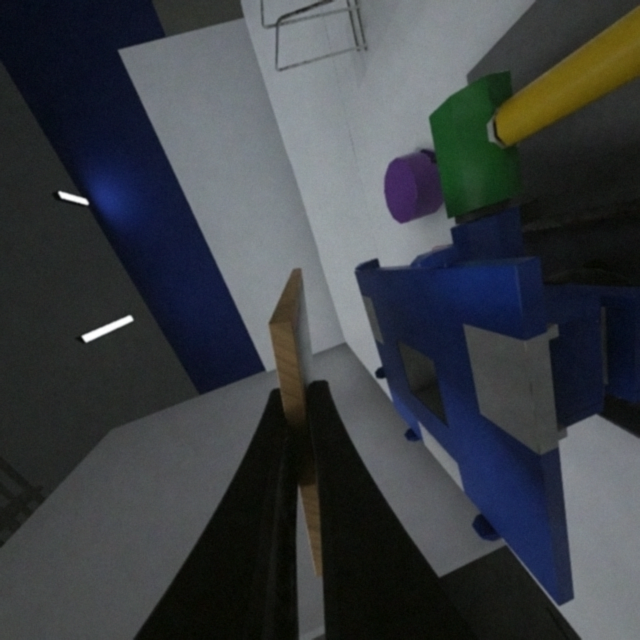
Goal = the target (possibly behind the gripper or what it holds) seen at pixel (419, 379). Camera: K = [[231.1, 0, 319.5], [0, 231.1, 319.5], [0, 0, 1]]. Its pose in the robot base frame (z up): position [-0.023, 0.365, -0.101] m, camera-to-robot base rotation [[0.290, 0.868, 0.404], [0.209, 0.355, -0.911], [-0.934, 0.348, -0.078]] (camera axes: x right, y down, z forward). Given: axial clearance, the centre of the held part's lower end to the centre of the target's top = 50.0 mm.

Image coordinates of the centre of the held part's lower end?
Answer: [312, 381]

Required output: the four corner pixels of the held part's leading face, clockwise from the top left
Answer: [301, 267], [317, 398], [330, 575], [291, 320]

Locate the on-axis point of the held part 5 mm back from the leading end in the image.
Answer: [303, 382]

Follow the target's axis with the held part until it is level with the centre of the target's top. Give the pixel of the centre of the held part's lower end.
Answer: [394, 348]

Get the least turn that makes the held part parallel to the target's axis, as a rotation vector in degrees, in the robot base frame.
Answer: [-9, 11, 0]

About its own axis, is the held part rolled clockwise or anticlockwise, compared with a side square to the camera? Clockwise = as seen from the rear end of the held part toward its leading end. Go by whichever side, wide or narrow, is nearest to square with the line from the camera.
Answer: clockwise

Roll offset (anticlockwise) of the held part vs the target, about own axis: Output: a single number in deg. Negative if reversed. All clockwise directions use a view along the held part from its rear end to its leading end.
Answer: -7

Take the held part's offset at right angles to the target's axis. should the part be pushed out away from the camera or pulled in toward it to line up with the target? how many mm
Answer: pulled in toward the camera, 12.6 mm

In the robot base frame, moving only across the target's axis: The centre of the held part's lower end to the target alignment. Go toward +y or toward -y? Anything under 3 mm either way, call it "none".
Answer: +y

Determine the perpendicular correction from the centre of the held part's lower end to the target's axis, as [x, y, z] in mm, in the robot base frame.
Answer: [6.0, 22.0, 0.0]

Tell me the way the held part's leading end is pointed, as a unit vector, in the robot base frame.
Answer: [0.20, 0.15, -0.97]

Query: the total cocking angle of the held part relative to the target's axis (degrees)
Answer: 14
